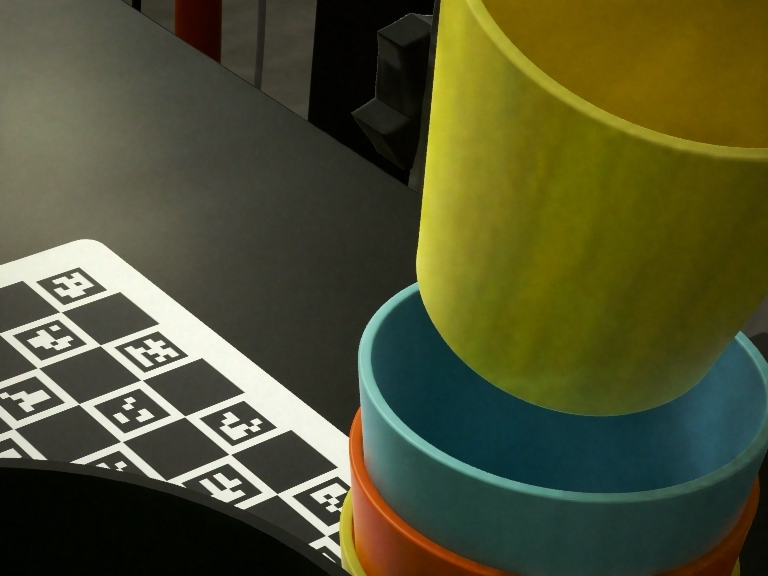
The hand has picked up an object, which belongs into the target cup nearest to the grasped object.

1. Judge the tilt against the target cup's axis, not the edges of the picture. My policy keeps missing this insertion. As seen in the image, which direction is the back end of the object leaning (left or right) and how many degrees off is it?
Right, 8.4 degrees
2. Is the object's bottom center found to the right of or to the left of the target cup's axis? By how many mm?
2 mm left
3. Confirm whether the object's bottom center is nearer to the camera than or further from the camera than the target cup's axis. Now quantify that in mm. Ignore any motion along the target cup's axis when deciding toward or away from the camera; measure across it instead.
3 mm further
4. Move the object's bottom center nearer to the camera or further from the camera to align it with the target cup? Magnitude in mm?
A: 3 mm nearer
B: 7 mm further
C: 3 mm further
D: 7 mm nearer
A
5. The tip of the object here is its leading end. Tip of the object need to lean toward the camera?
Yes
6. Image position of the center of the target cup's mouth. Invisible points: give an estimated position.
(568,370)
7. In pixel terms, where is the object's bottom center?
(571,290)
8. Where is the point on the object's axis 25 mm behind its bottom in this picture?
(606,201)
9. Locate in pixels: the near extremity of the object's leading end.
(544,412)
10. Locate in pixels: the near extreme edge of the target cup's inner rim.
(550,488)
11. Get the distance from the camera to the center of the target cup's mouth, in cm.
39.7 cm
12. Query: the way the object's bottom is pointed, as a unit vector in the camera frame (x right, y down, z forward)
[-0.17, 0.61, 0.77]
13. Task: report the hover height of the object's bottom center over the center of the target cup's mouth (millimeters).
15
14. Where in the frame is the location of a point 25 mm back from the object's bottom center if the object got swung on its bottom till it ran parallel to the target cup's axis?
(589,170)
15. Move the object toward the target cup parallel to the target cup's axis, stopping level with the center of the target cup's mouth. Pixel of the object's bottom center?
(560,360)
